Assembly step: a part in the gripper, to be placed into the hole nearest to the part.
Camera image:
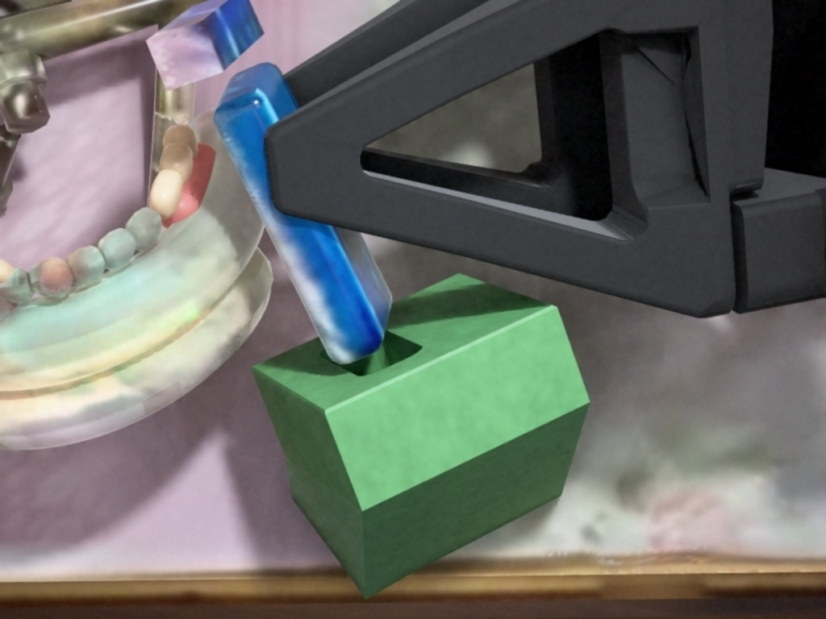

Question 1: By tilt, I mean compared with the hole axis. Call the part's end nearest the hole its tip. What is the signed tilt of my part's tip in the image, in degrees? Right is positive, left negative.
2°
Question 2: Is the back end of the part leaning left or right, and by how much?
Left, 2°
